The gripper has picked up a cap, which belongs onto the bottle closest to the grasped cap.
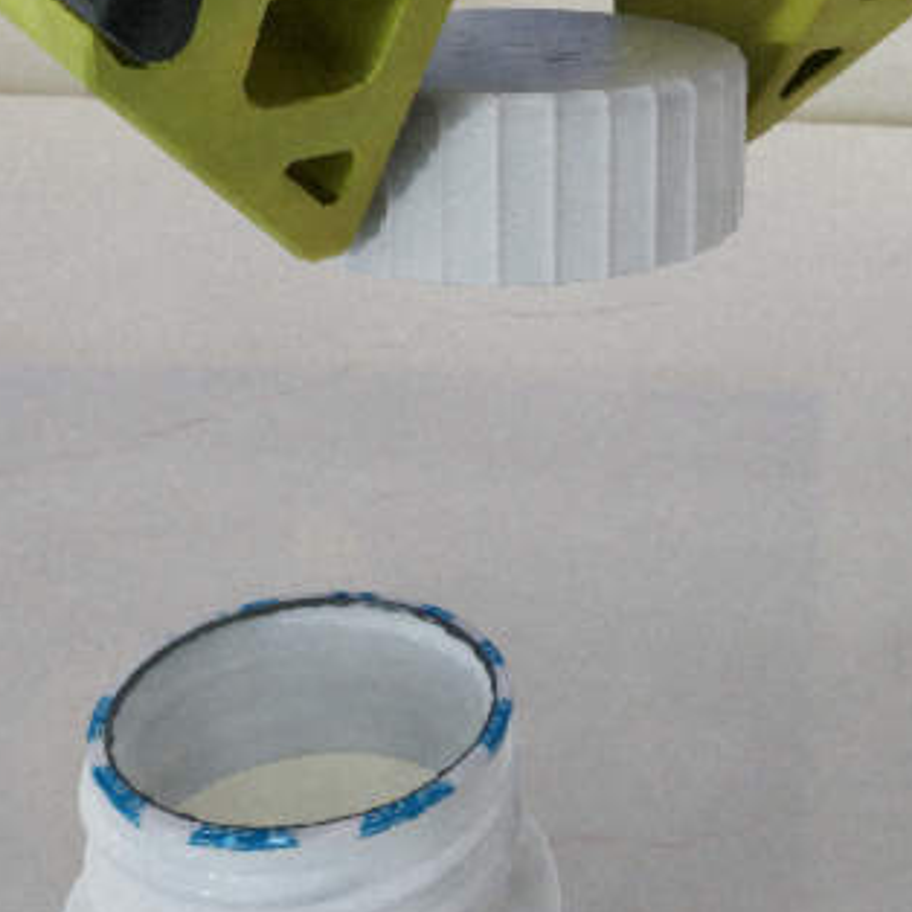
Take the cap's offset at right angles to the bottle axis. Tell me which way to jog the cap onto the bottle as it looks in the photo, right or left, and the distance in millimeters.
Left, 18.6 millimeters
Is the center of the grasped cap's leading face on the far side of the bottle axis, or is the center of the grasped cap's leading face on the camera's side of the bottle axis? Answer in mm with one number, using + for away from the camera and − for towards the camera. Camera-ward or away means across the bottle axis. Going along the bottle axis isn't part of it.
13.6
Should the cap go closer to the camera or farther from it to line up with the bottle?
Closer
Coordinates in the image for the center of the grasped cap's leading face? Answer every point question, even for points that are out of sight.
[511, 210]
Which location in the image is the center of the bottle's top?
[306, 698]
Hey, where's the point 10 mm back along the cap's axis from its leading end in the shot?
[510, 102]
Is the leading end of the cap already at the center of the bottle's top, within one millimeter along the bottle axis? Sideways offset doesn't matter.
No
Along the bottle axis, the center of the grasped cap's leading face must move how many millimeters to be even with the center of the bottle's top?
38.8 mm
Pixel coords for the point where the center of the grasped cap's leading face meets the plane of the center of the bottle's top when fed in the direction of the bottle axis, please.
[513, 597]
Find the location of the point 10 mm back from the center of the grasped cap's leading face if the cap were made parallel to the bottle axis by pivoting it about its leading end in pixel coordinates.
[510, 102]
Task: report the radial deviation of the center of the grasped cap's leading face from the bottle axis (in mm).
23.1
